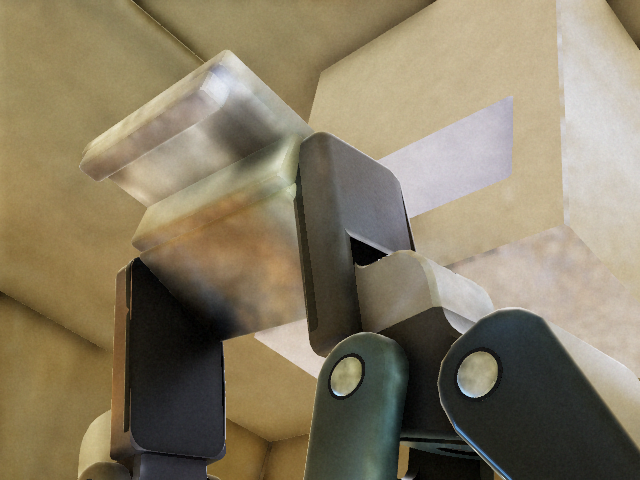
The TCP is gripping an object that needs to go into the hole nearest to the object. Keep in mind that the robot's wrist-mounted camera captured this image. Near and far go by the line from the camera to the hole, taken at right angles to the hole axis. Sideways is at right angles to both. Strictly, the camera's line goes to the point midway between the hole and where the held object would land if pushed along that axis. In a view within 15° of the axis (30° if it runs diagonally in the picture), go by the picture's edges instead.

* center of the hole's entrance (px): (412, 178)
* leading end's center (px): (304, 282)
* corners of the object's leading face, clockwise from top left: (248, 266), (402, 211), (378, 303), (217, 345)
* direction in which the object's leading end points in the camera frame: [0.67, 0.57, 0.48]
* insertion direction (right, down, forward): [0.67, 0.54, 0.52]
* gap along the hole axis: 6 mm
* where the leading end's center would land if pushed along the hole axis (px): (326, 298)
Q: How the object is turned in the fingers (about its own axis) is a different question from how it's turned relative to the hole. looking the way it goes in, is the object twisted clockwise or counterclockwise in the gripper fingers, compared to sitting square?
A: clockwise
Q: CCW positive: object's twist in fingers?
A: -13°
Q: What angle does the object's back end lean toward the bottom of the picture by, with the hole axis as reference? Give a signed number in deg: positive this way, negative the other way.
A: -1
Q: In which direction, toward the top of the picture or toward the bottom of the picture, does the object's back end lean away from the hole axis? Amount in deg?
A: up, 1°
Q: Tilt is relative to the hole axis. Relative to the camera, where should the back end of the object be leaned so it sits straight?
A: Toward the camera
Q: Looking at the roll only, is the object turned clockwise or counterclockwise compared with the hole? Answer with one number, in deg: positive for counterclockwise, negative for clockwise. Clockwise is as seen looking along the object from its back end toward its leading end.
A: -5
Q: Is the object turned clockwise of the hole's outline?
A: Yes.
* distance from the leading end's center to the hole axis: 29 mm
